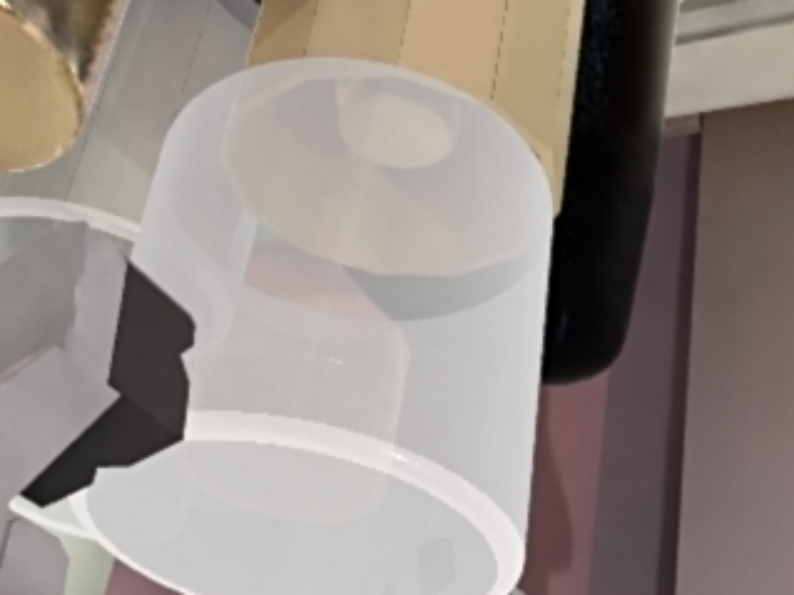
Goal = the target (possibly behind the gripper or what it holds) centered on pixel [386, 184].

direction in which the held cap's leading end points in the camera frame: [0.18, -0.82, 0.54]
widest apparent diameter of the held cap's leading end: 395 px
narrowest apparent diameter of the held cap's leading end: 254 px
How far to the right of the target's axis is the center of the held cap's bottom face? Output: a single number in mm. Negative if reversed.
-4
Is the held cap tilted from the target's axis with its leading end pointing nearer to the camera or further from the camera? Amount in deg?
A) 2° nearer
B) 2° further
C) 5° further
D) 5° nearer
C
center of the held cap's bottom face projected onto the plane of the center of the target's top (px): x=357, y=180
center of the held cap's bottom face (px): x=352, y=204
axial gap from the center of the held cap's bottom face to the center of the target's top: 4 mm
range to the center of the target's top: 15.3 cm
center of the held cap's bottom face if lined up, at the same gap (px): x=381, y=209
